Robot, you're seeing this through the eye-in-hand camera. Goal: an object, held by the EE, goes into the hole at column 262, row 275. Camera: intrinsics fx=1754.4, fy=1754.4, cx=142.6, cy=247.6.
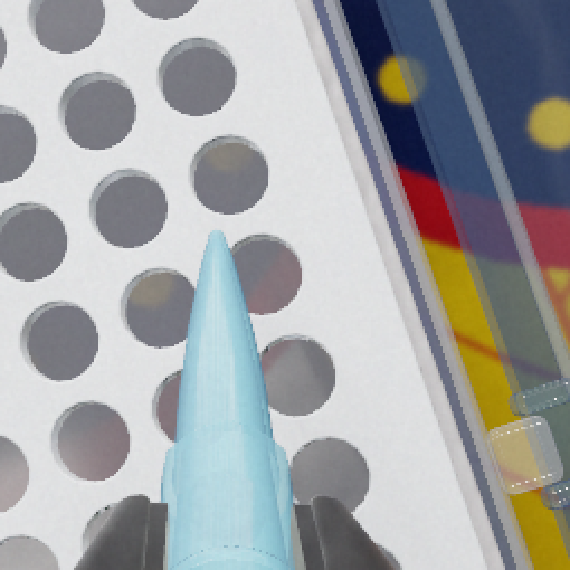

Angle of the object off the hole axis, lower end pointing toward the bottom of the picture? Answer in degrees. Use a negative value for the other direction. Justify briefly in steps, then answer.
Lower end at [216, 236]
50 mm back along its center line: [225, 467]
If it were straight, that would be at [156, 154]
The difference has a component of 308.9 px toward the bottom of the picture
At about 14.81 px/mm, that's 308.9 / 14.81 = 20.9 mm
Its tail end leans asin(20.9 / 50) = 25° that way, so its lower end points toward the top of the picture
Final answer: -25
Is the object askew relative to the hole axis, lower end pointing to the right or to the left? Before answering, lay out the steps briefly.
Lower end at [216, 236]
50 mm back along its center line: [225, 467]
If it were straight, that would be at [156, 154]
The difference has a component of 61.9 px to the right
At about 14.77 px/mm, that's 61.9 / 14.77 = 4.2 mm
Its tail end leans asin(4.2 / 50) = 5° that way, so its lower end points to the left
Final answer: left
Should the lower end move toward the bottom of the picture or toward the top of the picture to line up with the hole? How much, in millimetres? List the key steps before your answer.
Lower end at [216, 236], hole at [262, 275]
Gap along the axis ≈ 6.9 mm
Pushed straight in, it lands at [222, 244]
Its miss has a component of 31.1 px toward the top of the picture
Scale that way ≈ 10.09 px/mm
Offset = 31.1 / 10.09 = 3.1 mm
Final answer: 3.1 mm down
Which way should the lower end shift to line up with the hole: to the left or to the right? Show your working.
Lower end at [216, 236], hole at [262, 275]
Gap along the axis ≈ 6.9 mm
Pushed straight in, it lands at [222, 244]
Its miss has a component of 39.3 px to the left
Scale that way ≈ 10.13 px/mm
Offset = 39.3 / 10.13 = 3.9 mm
Final answer: right
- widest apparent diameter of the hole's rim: 80 px
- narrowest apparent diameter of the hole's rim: 78 px
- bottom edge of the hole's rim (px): [262, 315]
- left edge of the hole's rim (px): [221, 275]
